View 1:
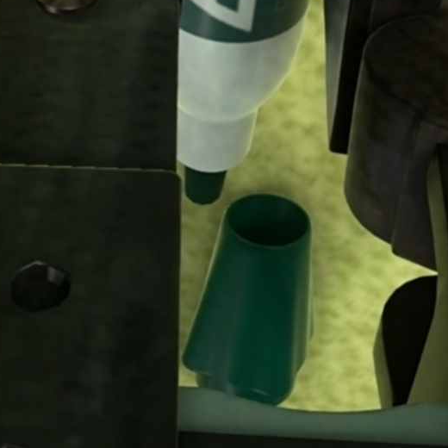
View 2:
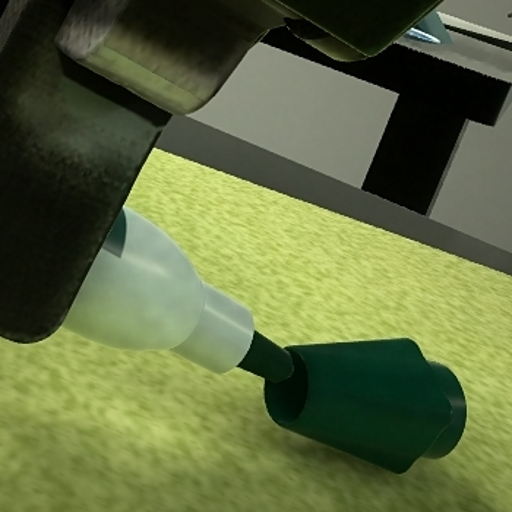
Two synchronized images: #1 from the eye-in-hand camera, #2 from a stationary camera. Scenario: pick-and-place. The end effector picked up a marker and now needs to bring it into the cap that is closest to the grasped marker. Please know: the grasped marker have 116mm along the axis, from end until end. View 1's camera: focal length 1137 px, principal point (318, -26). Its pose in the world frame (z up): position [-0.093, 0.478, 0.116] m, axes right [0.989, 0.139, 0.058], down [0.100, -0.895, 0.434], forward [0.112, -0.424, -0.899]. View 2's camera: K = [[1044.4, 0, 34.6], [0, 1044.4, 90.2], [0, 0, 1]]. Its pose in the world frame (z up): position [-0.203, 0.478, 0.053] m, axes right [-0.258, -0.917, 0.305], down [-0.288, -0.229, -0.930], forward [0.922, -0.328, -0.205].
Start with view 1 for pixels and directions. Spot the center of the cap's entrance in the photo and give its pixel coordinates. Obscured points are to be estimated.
(268, 220)
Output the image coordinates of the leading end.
(201, 199)
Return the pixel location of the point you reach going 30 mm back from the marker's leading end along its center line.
(223, 34)
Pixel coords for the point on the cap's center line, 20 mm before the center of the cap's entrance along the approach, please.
(286, 96)
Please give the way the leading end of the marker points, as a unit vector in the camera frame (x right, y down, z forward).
[-0.15, 0.74, 0.66]
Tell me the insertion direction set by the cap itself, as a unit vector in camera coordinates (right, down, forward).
[-0.14, 0.90, 0.42]
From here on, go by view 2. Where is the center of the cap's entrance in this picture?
(286, 386)
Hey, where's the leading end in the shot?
(289, 371)
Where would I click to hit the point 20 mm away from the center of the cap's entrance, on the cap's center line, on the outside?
(171, 367)
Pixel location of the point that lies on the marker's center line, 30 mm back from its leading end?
(126, 284)
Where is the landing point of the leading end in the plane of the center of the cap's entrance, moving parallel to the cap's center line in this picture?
(336, 379)
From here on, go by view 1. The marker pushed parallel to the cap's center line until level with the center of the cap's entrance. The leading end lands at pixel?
(196, 248)
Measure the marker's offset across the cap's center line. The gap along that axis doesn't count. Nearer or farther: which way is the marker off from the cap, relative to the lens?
Nearer
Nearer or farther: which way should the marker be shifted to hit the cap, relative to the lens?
Farther
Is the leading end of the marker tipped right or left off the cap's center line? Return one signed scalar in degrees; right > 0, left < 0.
-1
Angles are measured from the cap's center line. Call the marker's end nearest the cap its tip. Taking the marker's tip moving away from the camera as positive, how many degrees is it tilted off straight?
16°
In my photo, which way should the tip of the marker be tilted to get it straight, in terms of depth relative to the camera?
Toward the camera
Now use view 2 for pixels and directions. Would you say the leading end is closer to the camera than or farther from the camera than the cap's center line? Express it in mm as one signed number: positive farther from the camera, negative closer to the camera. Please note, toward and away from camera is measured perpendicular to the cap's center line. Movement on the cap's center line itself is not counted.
-11.8
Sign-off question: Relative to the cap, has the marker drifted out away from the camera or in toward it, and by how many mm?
In toward the camera, 11.8 mm
